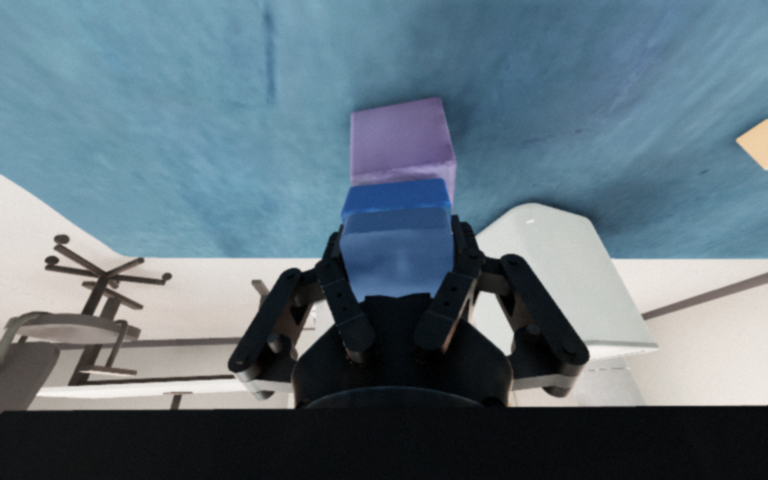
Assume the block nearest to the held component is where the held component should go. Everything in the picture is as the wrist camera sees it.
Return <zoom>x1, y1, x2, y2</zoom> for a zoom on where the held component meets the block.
<zoom>280, 140, 490, 350</zoom>
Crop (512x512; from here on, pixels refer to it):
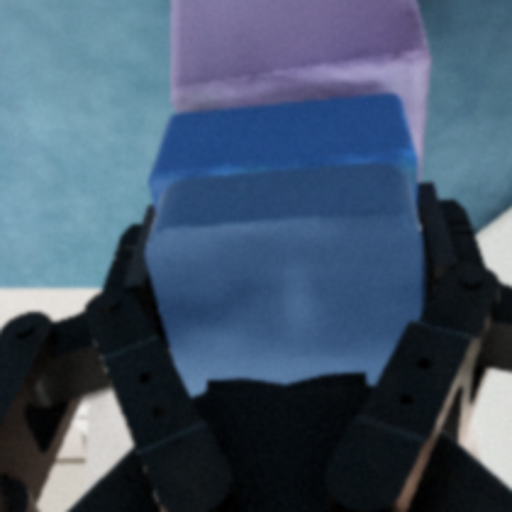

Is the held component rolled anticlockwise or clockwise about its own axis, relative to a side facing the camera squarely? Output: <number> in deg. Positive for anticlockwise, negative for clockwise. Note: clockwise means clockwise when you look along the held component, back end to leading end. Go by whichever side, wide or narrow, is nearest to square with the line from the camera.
6

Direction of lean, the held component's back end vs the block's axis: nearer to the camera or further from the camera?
Nearer

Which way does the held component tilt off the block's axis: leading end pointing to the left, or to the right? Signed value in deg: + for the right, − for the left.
3

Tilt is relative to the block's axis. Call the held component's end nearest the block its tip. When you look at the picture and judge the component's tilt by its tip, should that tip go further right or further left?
The tip should go further left.

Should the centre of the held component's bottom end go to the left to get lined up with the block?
No

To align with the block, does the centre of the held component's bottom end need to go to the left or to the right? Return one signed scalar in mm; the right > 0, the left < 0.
6.5

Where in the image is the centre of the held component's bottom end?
(292, 202)

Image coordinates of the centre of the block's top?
(310, 159)

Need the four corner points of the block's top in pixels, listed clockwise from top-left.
(171, 100), (430, 61), (418, 205), (222, 231)

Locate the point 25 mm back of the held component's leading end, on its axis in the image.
(292, 254)

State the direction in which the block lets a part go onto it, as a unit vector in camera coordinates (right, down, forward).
[-0.05, -0.86, 0.51]

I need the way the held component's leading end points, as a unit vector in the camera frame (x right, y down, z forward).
[0.05, -0.59, 0.80]

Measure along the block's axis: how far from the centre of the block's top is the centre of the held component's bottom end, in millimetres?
15.3 mm

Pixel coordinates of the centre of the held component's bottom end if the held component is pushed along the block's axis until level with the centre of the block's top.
(288, 160)

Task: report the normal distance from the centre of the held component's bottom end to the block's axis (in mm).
6.5
